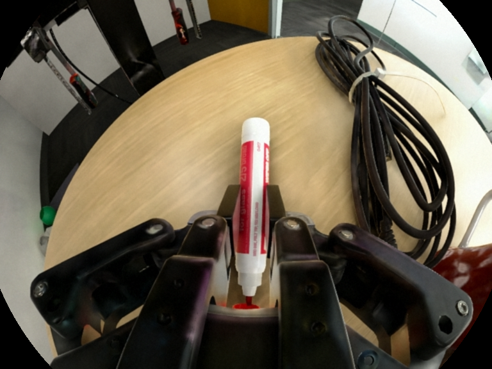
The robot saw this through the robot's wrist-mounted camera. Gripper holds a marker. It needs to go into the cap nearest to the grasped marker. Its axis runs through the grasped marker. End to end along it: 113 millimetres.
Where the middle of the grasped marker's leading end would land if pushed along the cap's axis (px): (248, 307)
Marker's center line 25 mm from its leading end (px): (250, 263)
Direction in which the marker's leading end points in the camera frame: [-0.05, 0.96, -0.29]
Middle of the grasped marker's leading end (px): (248, 305)
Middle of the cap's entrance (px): (246, 307)
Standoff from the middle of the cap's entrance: 1 mm

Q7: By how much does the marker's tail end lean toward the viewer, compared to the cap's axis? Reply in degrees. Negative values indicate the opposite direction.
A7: 3
